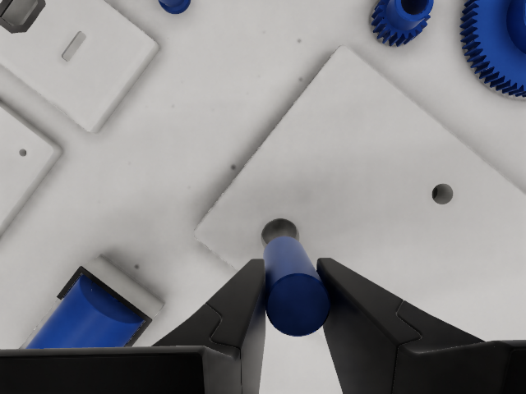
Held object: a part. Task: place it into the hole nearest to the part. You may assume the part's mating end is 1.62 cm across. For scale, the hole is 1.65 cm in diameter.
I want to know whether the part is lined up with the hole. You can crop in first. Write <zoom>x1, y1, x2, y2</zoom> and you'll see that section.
<zoom>220, 200, 350, 330</zoom>
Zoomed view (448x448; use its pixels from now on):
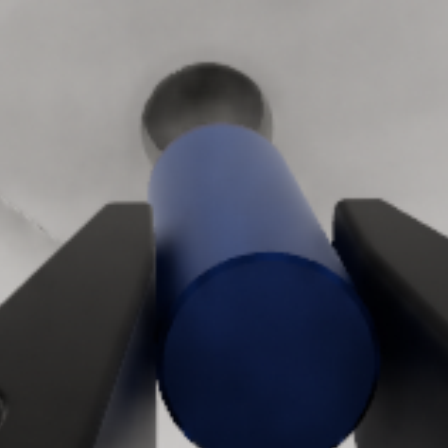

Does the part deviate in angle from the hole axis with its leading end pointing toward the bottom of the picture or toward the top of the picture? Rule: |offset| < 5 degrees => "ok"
ok

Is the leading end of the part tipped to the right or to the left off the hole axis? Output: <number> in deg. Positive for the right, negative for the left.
-1

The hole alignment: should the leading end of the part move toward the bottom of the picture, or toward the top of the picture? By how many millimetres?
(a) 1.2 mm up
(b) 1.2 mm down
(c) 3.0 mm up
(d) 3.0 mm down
c

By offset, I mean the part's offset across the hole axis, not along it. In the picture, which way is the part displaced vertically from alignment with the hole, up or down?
Down

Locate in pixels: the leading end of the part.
[220, 193]

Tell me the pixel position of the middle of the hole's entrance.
[206, 128]

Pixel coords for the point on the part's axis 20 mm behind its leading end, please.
[234, 244]

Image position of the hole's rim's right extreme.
[273, 128]

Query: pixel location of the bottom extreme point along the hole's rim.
[206, 193]

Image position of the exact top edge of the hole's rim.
[207, 62]

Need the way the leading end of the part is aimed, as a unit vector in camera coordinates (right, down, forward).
[-0.01, -0.08, 1.00]

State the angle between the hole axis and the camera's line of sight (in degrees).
11

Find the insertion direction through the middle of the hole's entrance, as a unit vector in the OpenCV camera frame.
[0.01, -0.09, 1.00]

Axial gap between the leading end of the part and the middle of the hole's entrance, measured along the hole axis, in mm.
Unclear from nearly end-on: about 11 to 28 mm. A look from the side would help.
